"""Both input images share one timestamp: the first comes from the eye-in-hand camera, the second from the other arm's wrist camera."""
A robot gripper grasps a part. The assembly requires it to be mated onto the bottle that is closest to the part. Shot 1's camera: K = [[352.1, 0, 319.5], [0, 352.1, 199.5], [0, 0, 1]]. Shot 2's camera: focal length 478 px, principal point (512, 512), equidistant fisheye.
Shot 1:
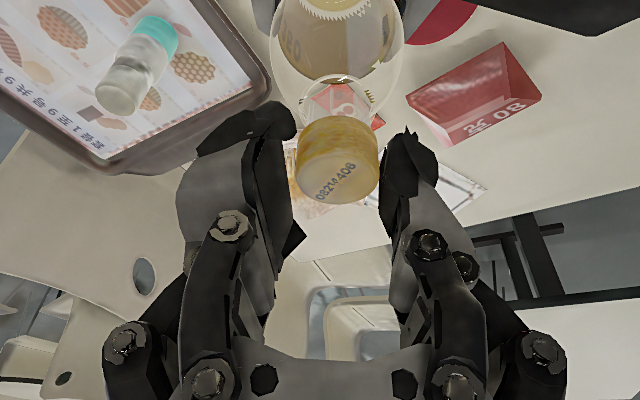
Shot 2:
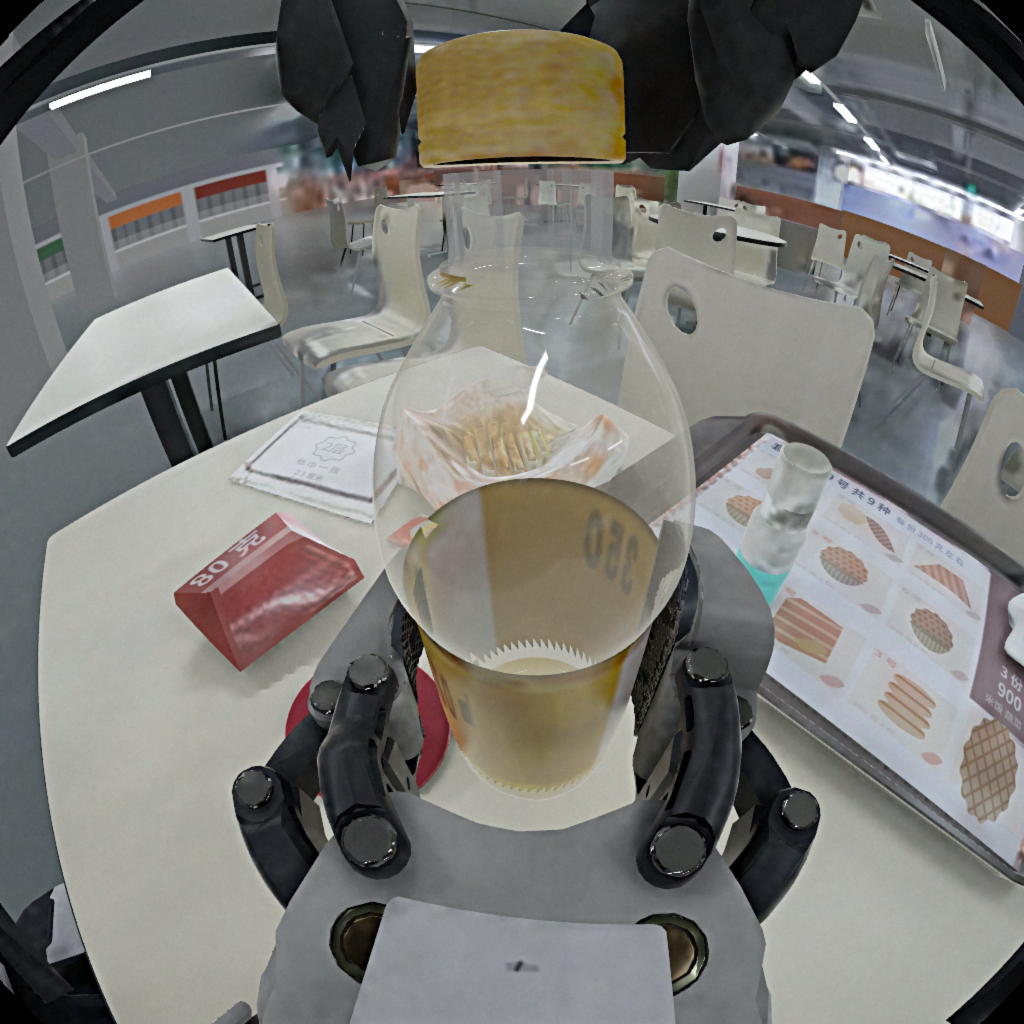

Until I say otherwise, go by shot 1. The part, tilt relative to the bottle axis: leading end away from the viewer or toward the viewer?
toward

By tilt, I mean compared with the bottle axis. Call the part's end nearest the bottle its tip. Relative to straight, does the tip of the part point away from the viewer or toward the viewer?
toward

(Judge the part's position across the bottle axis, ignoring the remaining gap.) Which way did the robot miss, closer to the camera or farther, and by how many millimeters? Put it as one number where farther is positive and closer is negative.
+3.3 mm

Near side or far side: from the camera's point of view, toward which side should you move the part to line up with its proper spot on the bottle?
Near side

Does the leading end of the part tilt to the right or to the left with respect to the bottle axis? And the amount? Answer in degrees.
0.1° left

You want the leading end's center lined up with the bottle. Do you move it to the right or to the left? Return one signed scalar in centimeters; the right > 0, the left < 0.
0.03

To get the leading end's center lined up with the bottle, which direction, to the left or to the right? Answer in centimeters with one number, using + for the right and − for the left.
0.03
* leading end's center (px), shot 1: (337, 145)
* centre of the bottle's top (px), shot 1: (337, 136)
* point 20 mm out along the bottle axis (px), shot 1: (337, 178)
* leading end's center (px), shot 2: (522, 161)
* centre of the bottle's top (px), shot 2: (527, 168)
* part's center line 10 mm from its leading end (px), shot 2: (520, 97)
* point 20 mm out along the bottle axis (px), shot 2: (523, 37)
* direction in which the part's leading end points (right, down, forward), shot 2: [0.04, 0.77, 0.64]
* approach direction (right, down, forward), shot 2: [0.03, 0.75, 0.66]
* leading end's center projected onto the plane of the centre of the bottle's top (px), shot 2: (522, 168)
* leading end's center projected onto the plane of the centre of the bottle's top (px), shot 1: (337, 143)

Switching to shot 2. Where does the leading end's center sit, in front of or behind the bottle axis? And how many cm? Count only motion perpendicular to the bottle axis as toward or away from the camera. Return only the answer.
0.33 cm behind

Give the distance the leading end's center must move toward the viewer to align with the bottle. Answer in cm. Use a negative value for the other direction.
0.33
